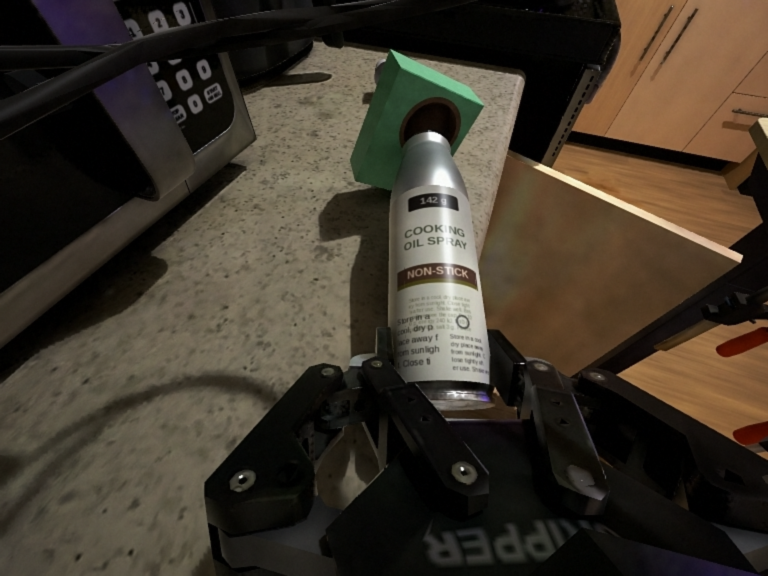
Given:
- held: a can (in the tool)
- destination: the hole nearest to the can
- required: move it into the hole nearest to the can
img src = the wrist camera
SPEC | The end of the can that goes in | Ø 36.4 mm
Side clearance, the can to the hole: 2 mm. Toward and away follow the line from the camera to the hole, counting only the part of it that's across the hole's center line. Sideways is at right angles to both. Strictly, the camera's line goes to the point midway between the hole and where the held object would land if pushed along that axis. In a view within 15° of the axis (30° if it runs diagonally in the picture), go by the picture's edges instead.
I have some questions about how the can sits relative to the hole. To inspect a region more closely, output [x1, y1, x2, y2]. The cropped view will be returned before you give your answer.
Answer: [310, 60, 590, 340]
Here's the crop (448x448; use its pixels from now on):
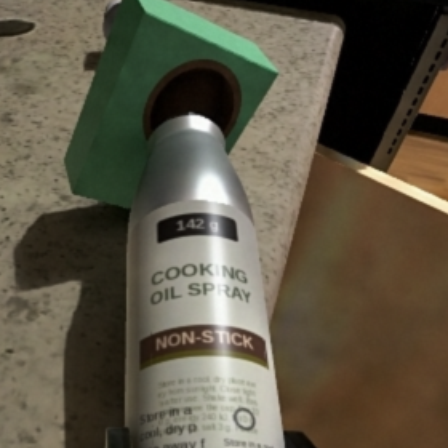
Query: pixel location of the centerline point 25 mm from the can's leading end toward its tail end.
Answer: (186, 173)
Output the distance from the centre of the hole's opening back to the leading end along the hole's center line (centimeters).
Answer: 0.42
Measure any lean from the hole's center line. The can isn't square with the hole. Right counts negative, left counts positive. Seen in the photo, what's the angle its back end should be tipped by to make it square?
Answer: -15°
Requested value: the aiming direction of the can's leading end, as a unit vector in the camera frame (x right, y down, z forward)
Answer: [0.02, -0.90, 0.44]
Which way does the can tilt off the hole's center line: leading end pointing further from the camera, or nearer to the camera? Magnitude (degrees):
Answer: 1 degree nearer
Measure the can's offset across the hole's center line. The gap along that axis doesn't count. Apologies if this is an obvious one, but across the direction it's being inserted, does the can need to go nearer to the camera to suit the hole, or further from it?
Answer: nearer
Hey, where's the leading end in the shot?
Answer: (184, 134)
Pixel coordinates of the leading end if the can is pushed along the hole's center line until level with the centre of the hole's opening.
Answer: (181, 130)
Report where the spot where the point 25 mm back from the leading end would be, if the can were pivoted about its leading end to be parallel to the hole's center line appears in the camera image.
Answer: (199, 164)
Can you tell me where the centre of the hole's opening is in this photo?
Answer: (192, 114)
